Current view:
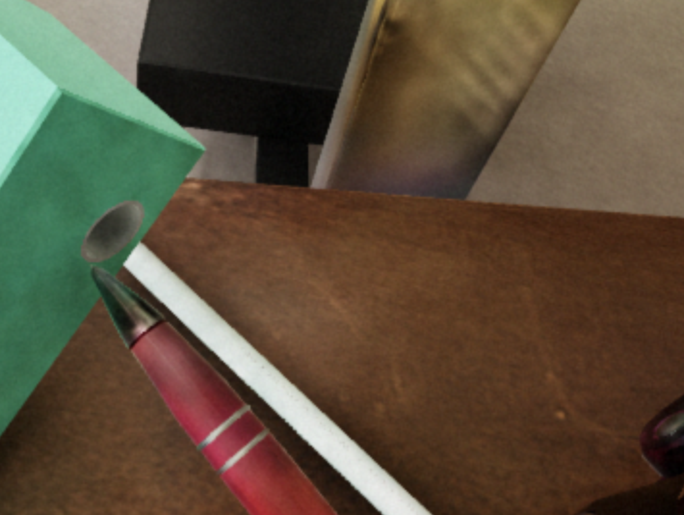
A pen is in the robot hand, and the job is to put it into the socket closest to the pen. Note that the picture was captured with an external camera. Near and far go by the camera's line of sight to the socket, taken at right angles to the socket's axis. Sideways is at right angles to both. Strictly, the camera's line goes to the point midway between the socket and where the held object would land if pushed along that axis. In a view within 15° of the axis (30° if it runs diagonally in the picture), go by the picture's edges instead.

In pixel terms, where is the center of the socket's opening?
[113, 232]

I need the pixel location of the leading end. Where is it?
[90, 264]

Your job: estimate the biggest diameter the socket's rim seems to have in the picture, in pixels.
70 px

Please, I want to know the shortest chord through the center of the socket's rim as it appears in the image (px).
34 px

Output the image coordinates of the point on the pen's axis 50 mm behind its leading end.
[272, 487]

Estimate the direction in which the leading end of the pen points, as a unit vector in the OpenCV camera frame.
[-0.65, -0.75, 0.15]

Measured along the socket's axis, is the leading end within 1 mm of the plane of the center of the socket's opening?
yes

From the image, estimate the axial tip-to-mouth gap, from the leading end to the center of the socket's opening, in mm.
0 mm

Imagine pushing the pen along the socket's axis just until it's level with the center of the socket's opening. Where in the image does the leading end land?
[89, 263]

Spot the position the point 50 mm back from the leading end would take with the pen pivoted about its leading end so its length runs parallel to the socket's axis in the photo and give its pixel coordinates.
[290, 467]

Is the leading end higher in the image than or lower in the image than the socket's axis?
lower

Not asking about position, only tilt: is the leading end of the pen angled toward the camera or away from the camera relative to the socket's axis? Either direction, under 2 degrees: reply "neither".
toward

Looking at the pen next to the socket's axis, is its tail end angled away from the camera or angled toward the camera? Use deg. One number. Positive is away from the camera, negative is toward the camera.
+11

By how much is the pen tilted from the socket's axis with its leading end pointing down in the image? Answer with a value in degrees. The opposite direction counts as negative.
-5

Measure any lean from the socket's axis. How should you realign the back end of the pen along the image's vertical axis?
Tilt it up

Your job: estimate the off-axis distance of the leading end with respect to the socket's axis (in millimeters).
7 mm
